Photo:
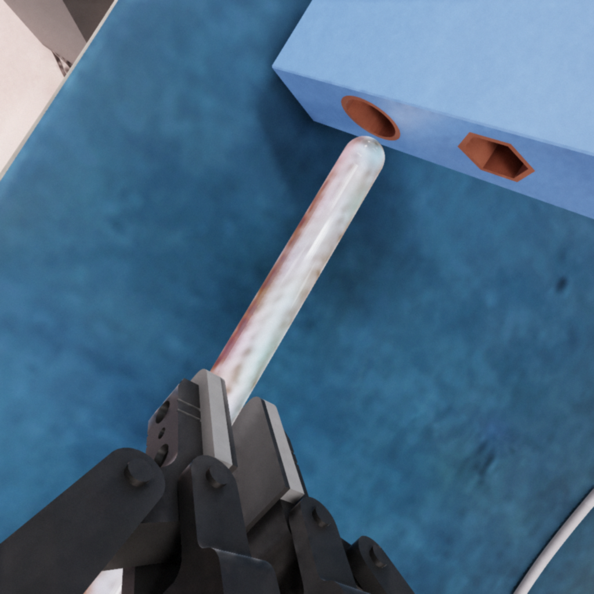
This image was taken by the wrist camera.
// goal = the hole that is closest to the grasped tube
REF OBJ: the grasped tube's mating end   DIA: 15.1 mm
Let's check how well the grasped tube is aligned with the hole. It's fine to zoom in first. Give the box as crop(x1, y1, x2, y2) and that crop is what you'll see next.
crop(230, 50, 450, 270)
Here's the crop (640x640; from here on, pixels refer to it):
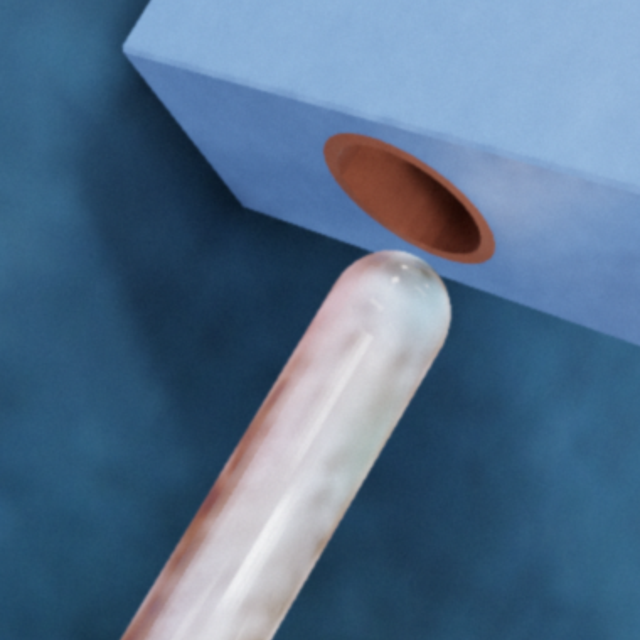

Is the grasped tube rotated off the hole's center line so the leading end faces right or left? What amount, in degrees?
left, 1.4 degrees

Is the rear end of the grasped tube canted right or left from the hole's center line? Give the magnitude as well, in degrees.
right, 1.4 degrees

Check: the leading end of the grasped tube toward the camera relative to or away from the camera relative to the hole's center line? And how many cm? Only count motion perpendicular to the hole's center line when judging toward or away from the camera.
toward, 0.03 cm

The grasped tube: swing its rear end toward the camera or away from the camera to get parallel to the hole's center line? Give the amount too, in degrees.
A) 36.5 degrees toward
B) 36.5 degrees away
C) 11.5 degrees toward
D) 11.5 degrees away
D

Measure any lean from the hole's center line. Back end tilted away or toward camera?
toward

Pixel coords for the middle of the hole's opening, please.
x=408, y=201

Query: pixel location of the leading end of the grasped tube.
x=417, y=266

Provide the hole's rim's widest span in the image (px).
169 px

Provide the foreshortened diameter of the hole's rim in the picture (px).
64 px

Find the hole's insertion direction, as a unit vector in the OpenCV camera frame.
[0.54, -0.84, -0.06]

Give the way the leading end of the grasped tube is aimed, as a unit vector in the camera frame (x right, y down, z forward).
[0.50, -0.85, 0.14]

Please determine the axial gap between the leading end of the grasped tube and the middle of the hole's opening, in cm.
0.61 cm

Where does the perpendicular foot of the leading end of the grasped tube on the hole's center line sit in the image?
x=381, y=243

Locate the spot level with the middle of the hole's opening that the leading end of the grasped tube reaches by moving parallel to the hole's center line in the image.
x=444, y=224

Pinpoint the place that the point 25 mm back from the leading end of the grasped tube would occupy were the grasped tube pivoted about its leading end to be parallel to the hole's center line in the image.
x=307, y=439

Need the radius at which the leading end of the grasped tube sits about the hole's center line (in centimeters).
0.52 cm
